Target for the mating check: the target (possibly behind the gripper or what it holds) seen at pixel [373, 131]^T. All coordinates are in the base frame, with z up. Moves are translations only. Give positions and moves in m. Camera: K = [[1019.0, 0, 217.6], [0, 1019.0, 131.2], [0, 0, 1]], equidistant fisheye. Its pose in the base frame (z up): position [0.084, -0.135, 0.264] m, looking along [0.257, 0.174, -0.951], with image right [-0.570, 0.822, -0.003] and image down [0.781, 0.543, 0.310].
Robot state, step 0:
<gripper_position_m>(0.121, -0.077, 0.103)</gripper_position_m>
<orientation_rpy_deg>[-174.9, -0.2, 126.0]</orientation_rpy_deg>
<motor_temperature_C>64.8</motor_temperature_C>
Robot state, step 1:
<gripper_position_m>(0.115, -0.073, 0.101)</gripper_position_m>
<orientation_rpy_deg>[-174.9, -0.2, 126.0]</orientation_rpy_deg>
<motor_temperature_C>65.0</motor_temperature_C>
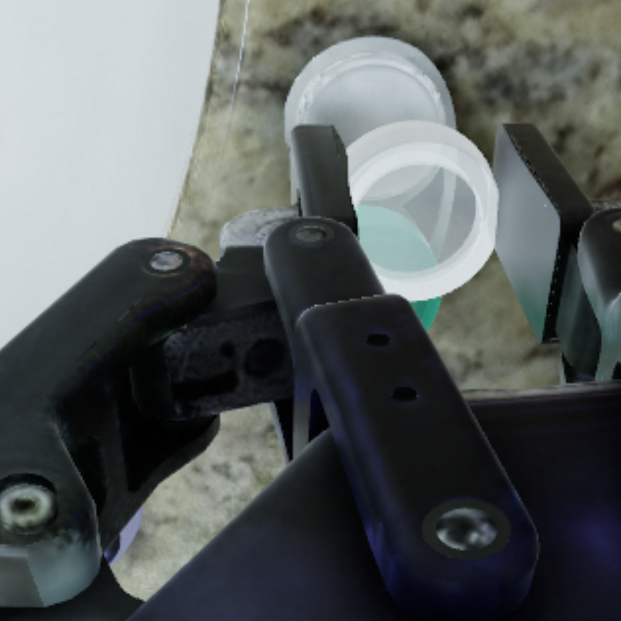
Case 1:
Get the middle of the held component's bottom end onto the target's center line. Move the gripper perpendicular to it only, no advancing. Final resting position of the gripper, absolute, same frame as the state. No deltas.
(0.109, -0.085, 0.101)
